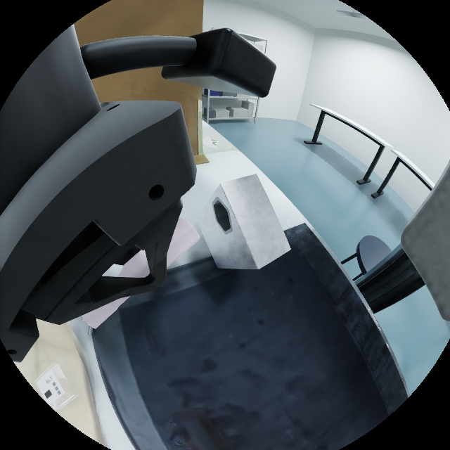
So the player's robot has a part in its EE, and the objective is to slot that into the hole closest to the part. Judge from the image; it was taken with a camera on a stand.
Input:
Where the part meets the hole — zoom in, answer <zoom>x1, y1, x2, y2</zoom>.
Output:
<zoom>60, 130, 250, 320</zoom>
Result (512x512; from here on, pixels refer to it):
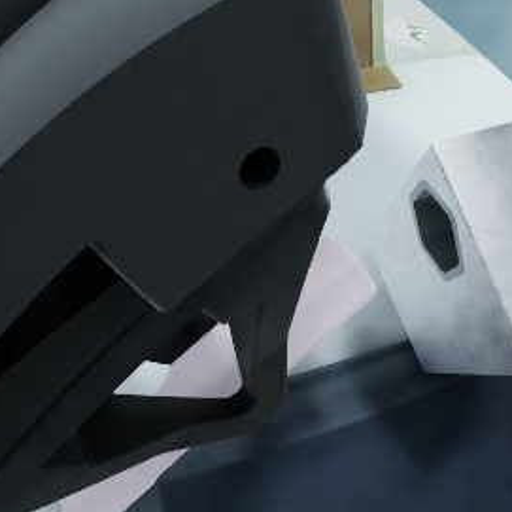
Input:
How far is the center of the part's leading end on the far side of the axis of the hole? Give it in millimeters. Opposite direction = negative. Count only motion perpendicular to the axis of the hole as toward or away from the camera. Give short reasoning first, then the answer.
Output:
Leading end at (352, 265), hole at (435, 232)
Gap along the axis ≈ 26.4 mm
Pushed straight in, it lands at (436, 233)
Its miss has a component of 0.8 px toward the camera
Scale that way ≈ 1.34 px/mm
Offset = 0.8 / 1.34 = 0.6 mm
So: -0.6
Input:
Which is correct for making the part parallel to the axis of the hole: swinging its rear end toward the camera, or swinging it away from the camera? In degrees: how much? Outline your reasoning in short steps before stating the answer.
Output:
If it were straight, the part would be seen about 78° from end-on
It's seen about 76° from end-on
Its rear end leans 78 - 76 = 2° toward the camera, so its leading end points away from the camera
So: Away, 2°
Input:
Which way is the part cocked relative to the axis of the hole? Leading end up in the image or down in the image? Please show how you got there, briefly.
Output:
Leading end at (352, 265)
50 mm back along its center line: (210, 387)
If it were straight, that would be at (179, 333)
The difference has a component of 60.8 px down in the image
At about 3.94 px/mm, that's 60.8 / 3.94 = 15.4 mm
Its rear end leans asin(15.4 / 50) = 18° that way, so its leading end points up in the image
So: Up
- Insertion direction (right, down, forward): [0.86, -0.34, 0.38]
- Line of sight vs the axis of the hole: 67°
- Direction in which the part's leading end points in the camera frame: [0.69, -0.61, 0.39]
